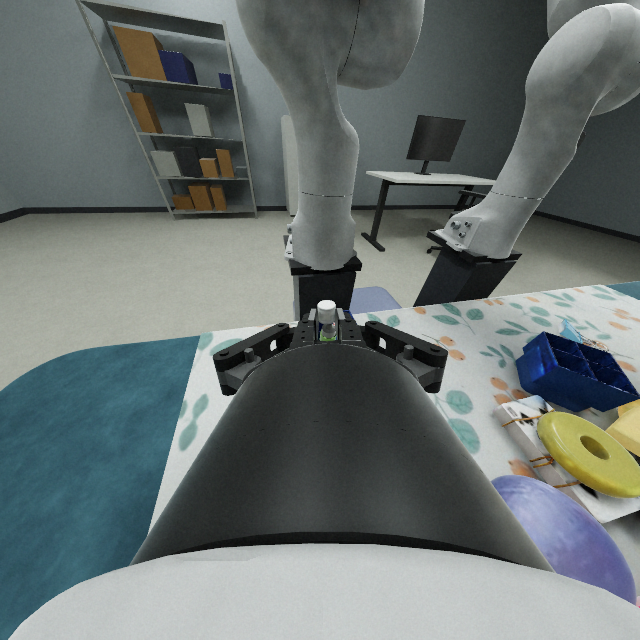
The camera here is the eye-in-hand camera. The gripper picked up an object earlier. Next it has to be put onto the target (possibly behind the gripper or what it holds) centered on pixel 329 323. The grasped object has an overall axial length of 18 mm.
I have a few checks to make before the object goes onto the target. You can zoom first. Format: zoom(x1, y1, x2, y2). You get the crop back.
zoom(270, 260, 370, 360)
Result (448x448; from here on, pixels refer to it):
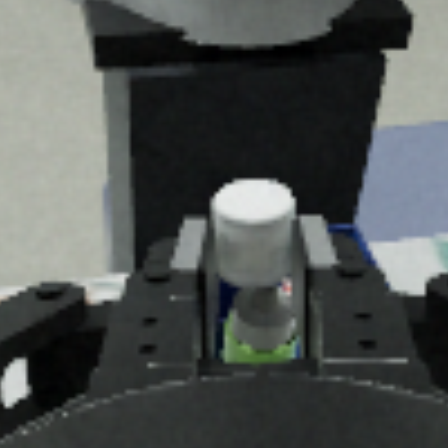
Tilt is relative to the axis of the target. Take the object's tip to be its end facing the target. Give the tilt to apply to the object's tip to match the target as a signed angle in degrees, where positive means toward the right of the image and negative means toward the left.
-6°
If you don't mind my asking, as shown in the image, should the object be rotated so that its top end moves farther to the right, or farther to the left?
Its top end should move 6° farther to the right.
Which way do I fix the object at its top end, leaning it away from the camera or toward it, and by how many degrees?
Toward the camera, 8°
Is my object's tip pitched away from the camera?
No.
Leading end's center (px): [254, 266]
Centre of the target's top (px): [266, 286]
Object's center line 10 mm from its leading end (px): [253, 230]
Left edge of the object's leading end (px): [216, 265]
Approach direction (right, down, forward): [-0.05, 0.73, 0.68]
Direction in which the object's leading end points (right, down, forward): [0.04, 0.82, 0.57]
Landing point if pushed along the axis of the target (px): [253, 280]
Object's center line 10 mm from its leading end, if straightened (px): [257, 233]
